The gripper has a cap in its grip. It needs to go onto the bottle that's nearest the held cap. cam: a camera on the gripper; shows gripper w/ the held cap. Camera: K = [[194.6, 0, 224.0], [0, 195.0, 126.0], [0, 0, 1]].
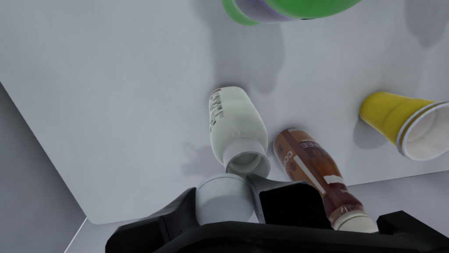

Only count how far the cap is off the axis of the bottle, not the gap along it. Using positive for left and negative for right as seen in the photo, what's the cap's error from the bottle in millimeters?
+21.5 mm

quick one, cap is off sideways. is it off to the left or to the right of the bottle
to the left

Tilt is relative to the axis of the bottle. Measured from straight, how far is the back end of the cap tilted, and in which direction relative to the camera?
4°, away from the camera

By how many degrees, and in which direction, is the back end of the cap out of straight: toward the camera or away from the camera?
4°, away from the camera

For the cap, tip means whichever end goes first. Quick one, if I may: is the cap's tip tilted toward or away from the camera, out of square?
Toward

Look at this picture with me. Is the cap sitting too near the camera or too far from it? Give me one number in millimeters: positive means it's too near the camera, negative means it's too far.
-10.4 mm

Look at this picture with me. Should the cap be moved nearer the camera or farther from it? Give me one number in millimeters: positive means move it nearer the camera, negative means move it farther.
+10.4 mm
